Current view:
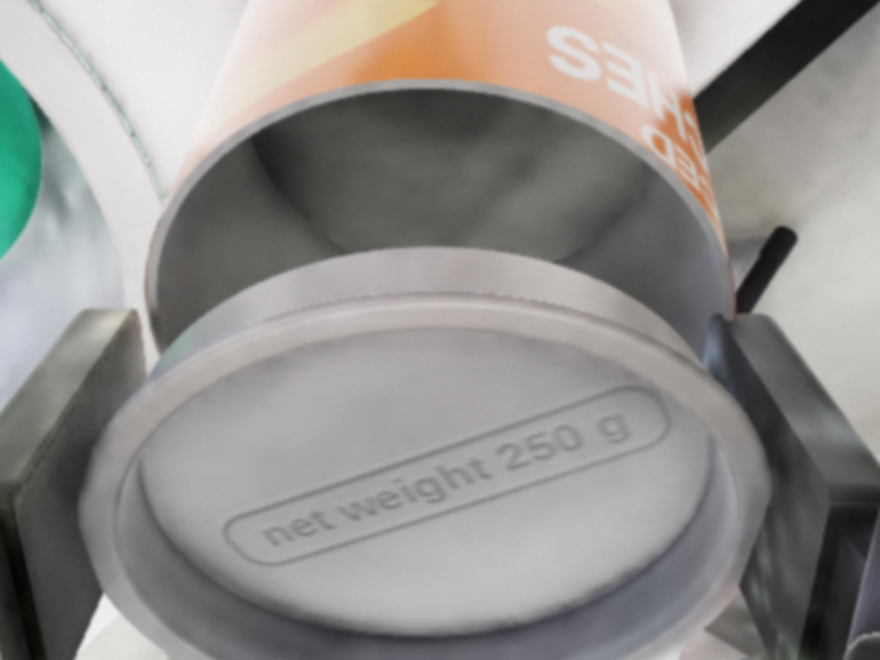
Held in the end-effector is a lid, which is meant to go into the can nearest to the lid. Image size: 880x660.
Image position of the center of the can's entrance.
x=439, y=338

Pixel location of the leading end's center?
x=429, y=477

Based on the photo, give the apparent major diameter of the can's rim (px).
567 px

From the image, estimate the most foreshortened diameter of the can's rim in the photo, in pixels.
420 px

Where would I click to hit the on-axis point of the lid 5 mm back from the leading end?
x=430, y=516

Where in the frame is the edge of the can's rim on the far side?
x=425, y=510

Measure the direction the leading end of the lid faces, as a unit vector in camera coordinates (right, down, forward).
[-0.04, -0.69, 0.72]

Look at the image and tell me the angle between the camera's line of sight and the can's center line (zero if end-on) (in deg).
43°

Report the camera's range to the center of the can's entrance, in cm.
11.6 cm

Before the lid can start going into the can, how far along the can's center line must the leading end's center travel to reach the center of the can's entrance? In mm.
15.7 mm

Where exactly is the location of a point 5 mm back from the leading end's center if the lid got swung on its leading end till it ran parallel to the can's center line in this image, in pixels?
x=426, y=516

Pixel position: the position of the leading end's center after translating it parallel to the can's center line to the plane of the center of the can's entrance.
x=438, y=370

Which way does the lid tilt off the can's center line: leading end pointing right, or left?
left

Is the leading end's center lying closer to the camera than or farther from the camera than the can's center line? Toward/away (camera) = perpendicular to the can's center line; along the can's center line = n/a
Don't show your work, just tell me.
farther

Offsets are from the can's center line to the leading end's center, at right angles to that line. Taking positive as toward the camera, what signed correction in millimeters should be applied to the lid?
+5.1 mm
